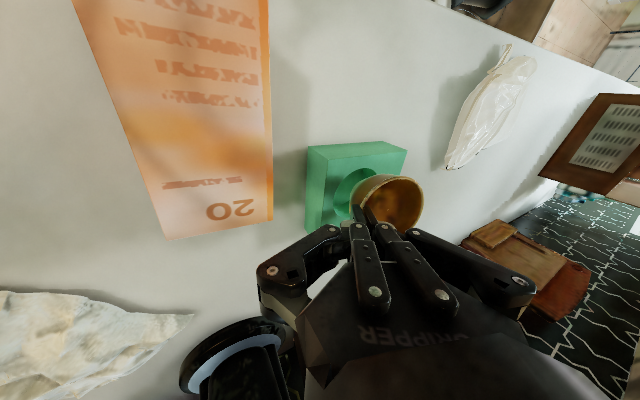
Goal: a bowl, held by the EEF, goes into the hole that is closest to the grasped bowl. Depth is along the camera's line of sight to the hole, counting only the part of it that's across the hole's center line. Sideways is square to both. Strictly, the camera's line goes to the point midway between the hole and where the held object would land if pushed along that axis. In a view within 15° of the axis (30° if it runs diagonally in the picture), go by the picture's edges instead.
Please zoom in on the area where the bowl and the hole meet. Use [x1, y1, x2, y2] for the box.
[300, 130, 410, 240]
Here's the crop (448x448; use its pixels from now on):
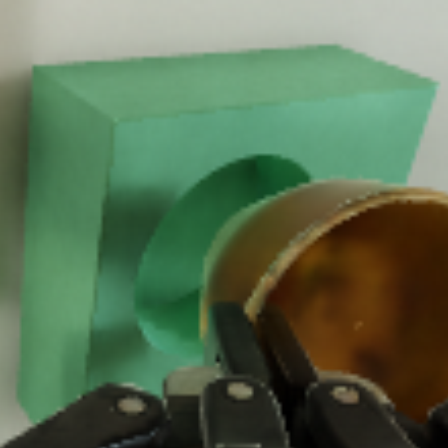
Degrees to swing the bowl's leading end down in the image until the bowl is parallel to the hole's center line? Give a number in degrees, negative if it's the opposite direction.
-0.9
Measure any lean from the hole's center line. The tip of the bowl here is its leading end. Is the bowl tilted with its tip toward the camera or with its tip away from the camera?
It's tilted 13.3° with its tip away from the camera.
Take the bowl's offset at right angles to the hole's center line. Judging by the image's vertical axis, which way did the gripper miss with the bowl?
Up
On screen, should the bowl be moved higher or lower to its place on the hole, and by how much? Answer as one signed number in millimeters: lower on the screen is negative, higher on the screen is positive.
-5.1 mm
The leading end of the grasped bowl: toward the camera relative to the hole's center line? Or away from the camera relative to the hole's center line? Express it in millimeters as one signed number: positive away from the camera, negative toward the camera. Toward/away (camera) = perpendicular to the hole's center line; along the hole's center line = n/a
0.9
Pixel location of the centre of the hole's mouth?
(231, 262)
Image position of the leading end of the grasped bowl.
(259, 261)
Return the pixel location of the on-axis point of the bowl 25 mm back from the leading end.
(310, 296)
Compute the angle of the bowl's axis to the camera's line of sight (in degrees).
38.8
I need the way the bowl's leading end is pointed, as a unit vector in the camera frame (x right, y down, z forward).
[-0.32, -0.39, 0.86]
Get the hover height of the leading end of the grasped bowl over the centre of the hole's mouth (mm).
7.0
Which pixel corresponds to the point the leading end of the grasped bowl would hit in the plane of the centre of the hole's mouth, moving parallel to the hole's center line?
(244, 249)
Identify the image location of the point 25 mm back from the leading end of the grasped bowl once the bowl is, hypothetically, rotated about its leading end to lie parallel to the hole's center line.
(321, 306)
